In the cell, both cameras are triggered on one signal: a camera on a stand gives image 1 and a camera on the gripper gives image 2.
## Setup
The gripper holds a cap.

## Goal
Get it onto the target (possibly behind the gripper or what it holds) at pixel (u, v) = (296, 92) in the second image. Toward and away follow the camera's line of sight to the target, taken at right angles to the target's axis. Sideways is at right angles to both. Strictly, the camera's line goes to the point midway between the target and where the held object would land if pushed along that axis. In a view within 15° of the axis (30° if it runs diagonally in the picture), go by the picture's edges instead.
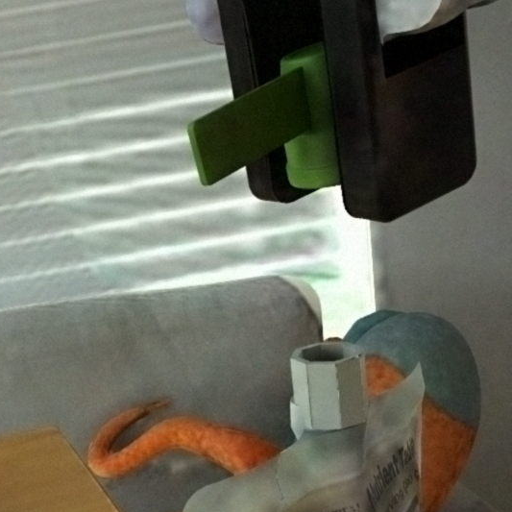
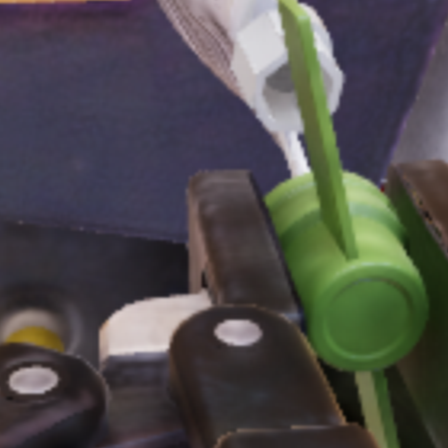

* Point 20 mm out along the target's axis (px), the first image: (317, 240)

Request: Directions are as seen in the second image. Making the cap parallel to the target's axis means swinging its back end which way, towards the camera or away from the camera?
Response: Away
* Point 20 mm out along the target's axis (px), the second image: (337, 168)
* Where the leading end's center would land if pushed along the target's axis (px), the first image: (360, 354)
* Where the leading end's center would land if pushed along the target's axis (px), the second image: (256, 114)
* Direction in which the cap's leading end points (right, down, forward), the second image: [-0.09, -0.46, 0.88]
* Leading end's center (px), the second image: (317, 243)
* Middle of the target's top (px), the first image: (327, 352)
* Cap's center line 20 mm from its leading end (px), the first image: (320, 46)
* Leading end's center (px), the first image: (347, 169)
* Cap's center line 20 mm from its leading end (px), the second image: (370, 320)

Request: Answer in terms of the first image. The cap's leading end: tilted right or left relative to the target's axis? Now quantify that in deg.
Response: Right, 7.3 deg
